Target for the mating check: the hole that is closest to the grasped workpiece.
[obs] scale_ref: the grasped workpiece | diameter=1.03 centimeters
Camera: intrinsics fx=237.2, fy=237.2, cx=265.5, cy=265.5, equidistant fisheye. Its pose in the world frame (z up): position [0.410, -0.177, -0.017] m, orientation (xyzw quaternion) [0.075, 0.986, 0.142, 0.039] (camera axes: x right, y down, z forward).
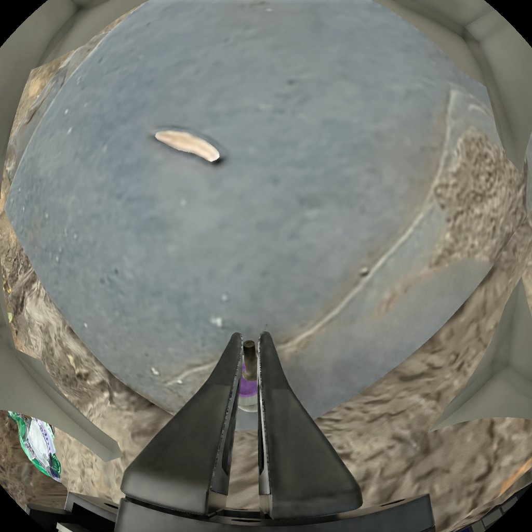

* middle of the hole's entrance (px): (245, 380)
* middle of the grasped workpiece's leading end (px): (252, 376)
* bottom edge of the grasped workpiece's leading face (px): (251, 383)
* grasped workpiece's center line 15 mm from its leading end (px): (250, 354)
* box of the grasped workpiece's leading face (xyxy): [242, 369, 262, 383]
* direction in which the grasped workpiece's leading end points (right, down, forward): [0.04, 0.94, 0.35]
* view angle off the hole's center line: 14°
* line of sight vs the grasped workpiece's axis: 43°
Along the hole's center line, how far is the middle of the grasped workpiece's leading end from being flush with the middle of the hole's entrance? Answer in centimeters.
Unclear from nearly end-on: roughly 0.00 to 0.80 cm. A side view would help.
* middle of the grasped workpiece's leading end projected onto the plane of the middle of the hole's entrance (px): (252, 377)
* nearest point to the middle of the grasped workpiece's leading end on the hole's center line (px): (245, 379)
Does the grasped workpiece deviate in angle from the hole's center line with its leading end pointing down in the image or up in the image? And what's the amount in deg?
29° down
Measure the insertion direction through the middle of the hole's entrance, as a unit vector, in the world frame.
[0.13, 0.83, -0.55]
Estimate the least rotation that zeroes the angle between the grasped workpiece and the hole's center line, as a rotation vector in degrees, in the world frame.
[-29, 3, -1]
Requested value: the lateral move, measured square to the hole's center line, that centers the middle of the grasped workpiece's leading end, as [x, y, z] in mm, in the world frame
[3.7, 0.4, 1.5]
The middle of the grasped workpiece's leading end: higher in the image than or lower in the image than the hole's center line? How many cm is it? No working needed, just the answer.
0.16 cm higher
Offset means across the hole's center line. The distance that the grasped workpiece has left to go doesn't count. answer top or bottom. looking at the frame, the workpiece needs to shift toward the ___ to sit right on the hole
bottom
